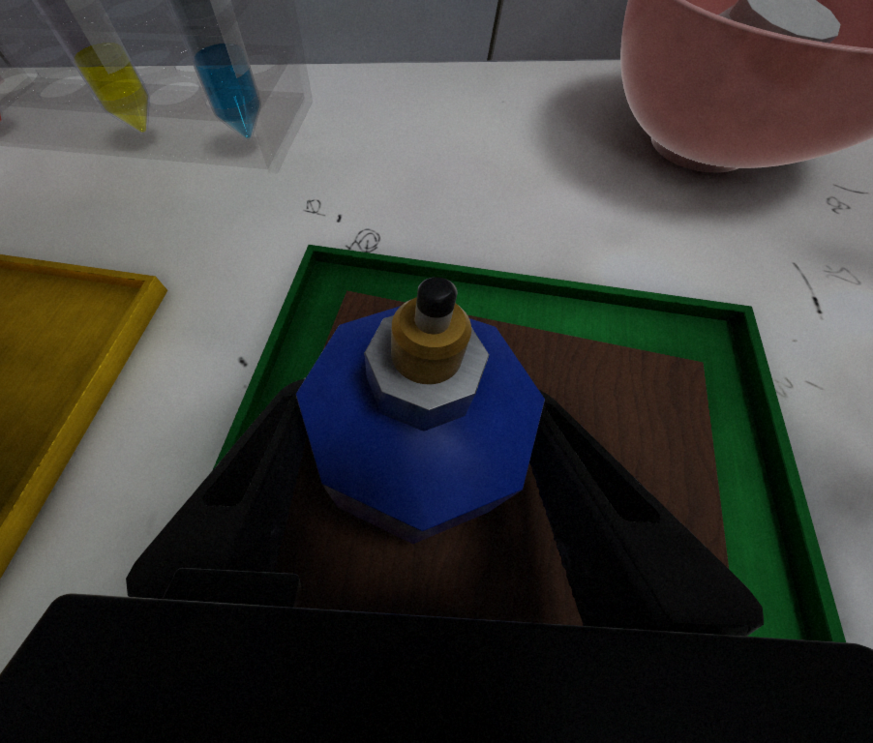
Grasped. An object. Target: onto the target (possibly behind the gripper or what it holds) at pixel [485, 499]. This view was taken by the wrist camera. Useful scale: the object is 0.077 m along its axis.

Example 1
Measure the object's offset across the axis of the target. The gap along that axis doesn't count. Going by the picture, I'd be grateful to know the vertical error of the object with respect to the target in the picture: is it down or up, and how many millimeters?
Up, 20.5 mm

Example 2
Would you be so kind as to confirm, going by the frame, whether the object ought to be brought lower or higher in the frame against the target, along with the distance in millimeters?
Lower, 20.5 mm

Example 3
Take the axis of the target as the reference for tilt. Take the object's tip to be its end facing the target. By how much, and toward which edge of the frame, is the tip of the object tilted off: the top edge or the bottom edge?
3° toward the bottom edge

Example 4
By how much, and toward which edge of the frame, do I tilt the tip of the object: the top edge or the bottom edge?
3° toward the top edge

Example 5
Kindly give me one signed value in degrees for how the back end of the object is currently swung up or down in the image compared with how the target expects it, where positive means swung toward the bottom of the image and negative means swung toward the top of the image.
-3°

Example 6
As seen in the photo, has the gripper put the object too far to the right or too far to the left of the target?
It has put it too far to the left.

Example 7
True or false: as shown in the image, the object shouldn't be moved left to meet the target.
True
